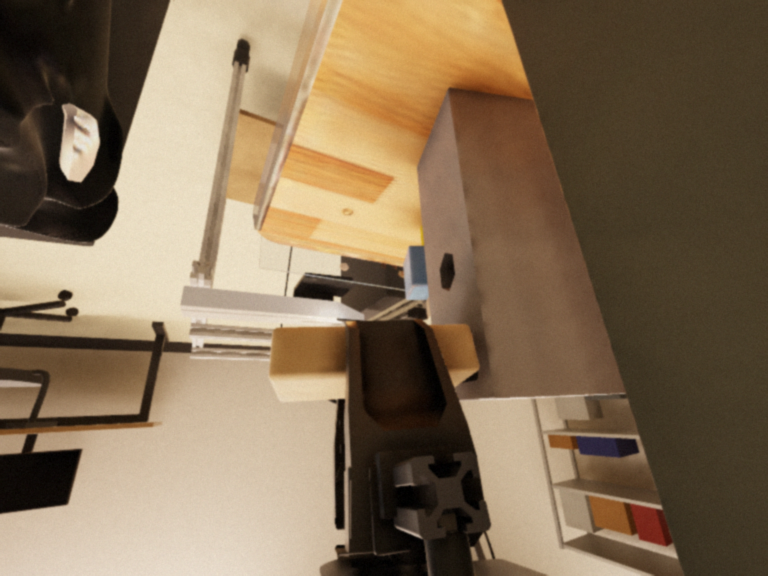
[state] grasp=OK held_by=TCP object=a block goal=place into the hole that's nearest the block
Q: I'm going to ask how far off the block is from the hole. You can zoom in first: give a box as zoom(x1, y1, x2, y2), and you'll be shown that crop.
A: zoom(190, 150, 540, 500)
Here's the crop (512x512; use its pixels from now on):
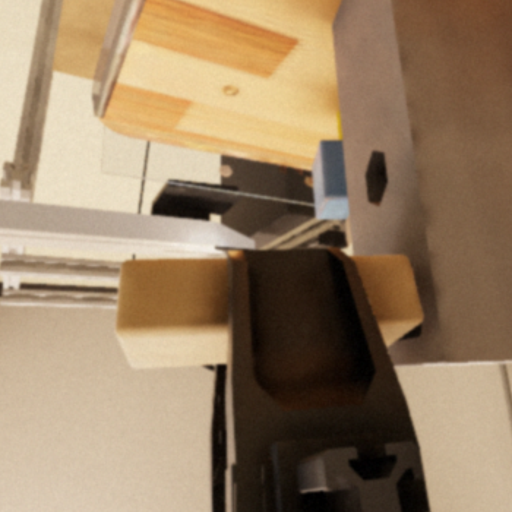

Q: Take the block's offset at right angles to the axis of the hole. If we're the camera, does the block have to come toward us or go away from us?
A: away from us

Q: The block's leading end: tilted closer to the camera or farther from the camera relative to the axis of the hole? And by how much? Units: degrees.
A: 0°

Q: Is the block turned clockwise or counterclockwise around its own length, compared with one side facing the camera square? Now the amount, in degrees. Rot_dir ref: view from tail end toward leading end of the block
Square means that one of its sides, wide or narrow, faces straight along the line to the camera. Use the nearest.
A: counterclockwise, 18°

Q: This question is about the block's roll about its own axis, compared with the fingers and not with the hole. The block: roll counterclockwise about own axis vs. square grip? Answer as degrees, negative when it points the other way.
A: -1

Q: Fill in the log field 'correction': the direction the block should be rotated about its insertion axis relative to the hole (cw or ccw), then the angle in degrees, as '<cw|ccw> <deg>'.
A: cw 11

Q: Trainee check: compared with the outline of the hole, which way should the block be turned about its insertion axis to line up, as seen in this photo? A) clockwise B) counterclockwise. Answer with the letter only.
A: A

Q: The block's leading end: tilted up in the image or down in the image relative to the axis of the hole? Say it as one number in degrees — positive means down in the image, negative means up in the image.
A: -1

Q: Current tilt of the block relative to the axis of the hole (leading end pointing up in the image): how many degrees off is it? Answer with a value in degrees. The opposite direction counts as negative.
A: 1

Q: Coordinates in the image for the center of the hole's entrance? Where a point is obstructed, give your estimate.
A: (390, 306)

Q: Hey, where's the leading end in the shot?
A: (394, 307)

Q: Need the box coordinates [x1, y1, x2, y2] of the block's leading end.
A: [368, 252, 428, 355]

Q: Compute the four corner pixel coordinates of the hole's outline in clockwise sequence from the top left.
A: (367, 283), (411, 258), (422, 336), (373, 345)

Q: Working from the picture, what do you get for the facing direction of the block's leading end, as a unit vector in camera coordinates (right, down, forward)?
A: [0.98, 0.01, 0.19]

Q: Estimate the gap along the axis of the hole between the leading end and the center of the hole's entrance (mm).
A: 2.8 mm

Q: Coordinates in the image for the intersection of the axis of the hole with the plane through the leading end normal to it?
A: (380, 306)

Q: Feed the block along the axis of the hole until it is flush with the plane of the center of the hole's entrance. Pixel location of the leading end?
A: (405, 307)

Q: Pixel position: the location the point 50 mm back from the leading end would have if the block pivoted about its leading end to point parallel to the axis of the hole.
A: (180, 311)
